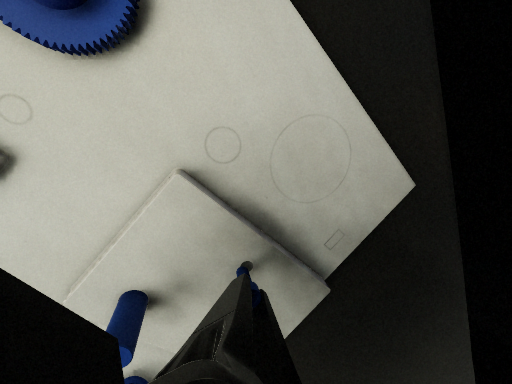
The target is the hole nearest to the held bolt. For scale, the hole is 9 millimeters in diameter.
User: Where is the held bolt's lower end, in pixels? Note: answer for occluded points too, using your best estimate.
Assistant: (242, 271)
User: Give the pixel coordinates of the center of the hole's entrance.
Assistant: (246, 266)
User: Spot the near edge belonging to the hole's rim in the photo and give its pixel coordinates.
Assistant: (245, 261)
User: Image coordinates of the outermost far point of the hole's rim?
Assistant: (248, 272)
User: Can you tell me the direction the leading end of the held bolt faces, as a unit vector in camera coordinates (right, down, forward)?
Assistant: [-0.22, -0.20, 0.95]
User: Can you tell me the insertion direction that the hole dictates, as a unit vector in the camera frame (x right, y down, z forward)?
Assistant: [-0.25, -0.30, 0.92]
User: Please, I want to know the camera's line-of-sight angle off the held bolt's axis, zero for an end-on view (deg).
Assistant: 33
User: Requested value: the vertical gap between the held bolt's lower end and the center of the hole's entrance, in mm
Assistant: 2.1
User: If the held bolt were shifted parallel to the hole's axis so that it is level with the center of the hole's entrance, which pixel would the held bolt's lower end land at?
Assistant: (241, 269)
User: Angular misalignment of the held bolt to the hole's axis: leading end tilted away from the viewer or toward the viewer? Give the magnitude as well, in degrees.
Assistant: Unclear from this view: probably between 9° toward and 22° away. I'd look again from closer, or from another side.
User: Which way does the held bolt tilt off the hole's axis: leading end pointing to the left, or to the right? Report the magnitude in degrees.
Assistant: Hard to tell from this view: somewhere between 24° left and 7° right. A closer look or another angle would help.
